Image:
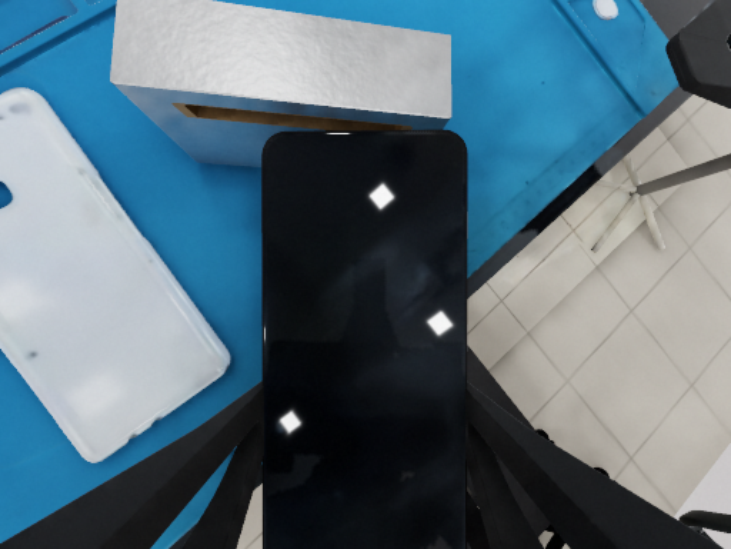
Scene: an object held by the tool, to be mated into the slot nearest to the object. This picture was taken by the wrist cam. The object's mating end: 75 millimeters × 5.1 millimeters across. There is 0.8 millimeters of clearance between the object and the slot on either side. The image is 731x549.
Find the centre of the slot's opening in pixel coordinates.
(299, 121)

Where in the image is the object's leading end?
(365, 132)

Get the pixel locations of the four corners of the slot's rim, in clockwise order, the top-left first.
(186, 104), (403, 125), (398, 136), (196, 117)

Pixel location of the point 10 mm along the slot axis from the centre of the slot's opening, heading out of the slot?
(298, 147)

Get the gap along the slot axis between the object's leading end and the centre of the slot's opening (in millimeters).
3.6 mm

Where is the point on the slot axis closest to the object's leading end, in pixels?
(299, 130)

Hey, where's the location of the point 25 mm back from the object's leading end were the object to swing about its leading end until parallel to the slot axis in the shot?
(364, 198)

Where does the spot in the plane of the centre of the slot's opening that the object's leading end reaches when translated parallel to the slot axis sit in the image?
(365, 123)

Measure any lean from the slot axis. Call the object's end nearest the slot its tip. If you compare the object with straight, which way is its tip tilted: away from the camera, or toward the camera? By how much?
Toward the camera, 4 degrees

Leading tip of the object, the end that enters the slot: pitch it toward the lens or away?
Away

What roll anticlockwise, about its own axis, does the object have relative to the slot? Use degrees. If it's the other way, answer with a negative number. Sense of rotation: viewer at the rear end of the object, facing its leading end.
8

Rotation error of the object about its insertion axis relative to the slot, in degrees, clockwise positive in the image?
-8

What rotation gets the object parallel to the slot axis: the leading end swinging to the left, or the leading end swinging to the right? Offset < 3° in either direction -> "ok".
ok

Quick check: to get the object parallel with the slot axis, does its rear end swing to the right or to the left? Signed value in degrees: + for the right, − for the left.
-1
